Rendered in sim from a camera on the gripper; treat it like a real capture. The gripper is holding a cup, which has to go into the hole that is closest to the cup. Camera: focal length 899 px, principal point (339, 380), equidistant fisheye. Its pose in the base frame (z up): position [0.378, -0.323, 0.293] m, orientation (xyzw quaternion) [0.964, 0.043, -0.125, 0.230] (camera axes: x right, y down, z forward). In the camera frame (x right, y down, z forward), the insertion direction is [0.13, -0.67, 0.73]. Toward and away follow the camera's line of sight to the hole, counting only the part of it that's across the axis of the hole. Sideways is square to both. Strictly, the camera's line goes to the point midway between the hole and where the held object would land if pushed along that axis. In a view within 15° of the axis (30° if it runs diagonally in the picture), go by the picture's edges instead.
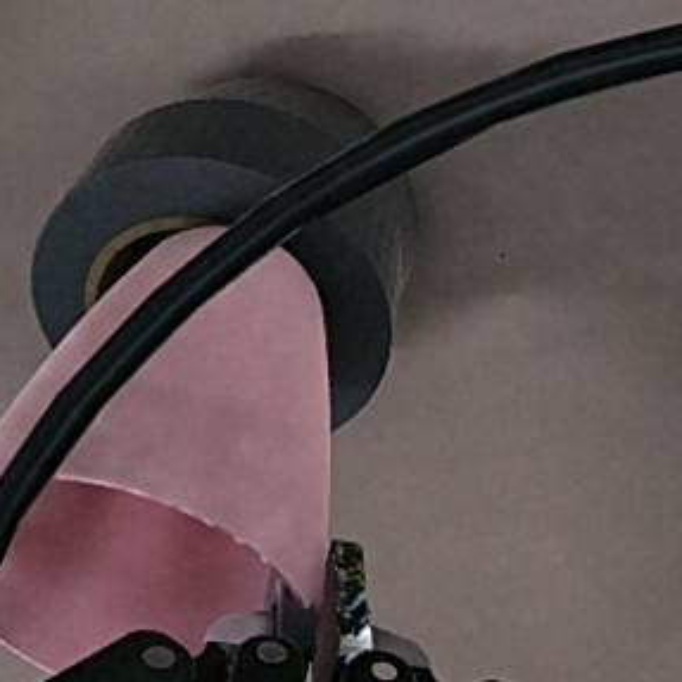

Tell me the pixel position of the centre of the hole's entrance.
(203, 324)

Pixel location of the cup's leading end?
(229, 304)

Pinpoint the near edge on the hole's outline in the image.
(236, 238)

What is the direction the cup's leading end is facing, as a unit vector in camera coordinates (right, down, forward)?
[0.13, -0.65, 0.75]

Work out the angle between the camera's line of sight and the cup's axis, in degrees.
39 degrees

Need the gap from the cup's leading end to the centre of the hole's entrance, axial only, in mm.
4.0 mm

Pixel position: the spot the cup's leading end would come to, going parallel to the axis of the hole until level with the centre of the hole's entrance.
(232, 295)

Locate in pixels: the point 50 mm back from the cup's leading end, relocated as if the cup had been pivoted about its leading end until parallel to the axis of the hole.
(182, 430)

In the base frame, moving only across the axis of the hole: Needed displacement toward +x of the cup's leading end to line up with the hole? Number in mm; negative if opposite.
-10.1

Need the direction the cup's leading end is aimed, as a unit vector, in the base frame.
[-0.13, 0.24, -0.96]

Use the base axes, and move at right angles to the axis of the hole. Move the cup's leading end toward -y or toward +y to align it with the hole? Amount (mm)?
-y, 11.0 mm

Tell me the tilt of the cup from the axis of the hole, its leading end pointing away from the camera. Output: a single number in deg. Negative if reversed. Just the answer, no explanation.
+1

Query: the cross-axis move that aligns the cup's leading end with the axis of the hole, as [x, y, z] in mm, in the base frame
[-10.1, -11.0, -1.7]

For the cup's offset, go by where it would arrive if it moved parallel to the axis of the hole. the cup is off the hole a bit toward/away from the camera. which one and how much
toward, 14.2 mm

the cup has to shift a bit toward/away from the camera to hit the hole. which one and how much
away, 14.2 mm

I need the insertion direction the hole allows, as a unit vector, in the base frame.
[-0.13, 0.27, -0.96]
